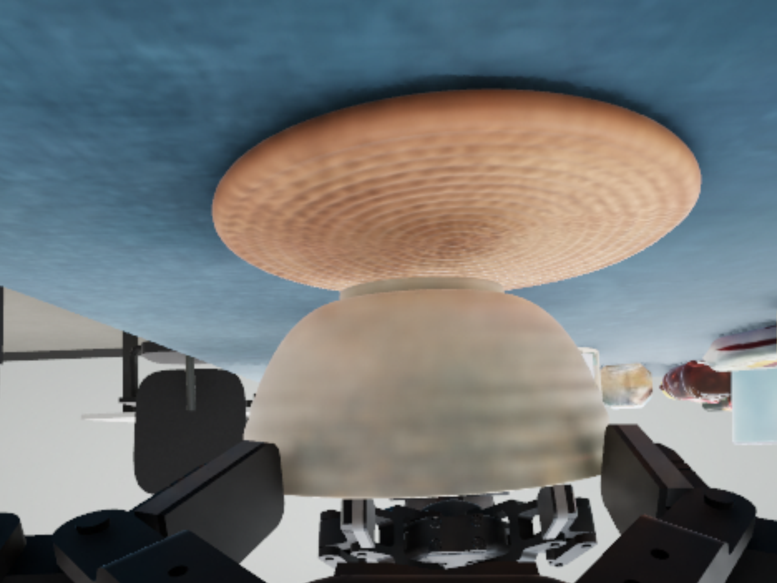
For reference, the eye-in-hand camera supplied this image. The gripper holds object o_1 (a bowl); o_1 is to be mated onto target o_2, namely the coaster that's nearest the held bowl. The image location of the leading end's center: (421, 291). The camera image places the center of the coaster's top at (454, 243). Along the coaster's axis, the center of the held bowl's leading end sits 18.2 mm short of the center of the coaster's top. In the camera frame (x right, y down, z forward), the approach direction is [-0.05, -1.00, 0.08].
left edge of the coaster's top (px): (233, 256)
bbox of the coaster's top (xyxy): [220, 123, 695, 297]
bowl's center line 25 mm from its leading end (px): (425, 367)
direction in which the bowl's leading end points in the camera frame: [-0.05, -1.00, 0.00]
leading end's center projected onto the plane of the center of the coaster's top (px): (419, 237)

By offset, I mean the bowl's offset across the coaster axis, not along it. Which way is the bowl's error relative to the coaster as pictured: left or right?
Left

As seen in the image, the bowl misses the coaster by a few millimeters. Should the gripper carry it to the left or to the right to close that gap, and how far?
To the right, 11.8 mm

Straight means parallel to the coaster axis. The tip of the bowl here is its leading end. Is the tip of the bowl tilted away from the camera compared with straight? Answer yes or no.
no

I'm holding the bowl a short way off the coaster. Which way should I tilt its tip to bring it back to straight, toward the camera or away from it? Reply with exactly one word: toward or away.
away

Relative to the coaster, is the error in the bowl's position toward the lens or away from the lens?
Toward the lens

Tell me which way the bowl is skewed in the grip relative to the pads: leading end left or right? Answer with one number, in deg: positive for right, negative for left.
-2.6
